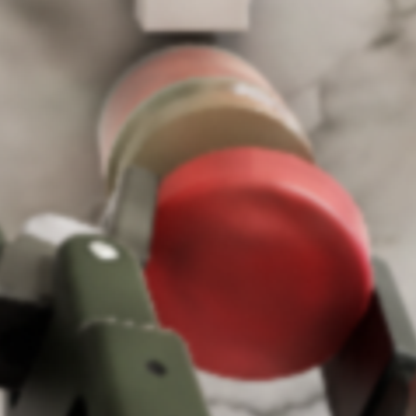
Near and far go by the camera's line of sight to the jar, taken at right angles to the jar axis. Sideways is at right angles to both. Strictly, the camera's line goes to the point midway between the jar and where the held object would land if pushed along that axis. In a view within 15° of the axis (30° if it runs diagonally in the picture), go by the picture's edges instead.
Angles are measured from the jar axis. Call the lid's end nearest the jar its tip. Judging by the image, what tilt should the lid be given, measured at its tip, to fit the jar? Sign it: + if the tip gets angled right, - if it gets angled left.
-17°

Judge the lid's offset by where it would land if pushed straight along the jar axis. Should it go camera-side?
Yes.

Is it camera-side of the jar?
No.

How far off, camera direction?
7 mm too far from the camera.
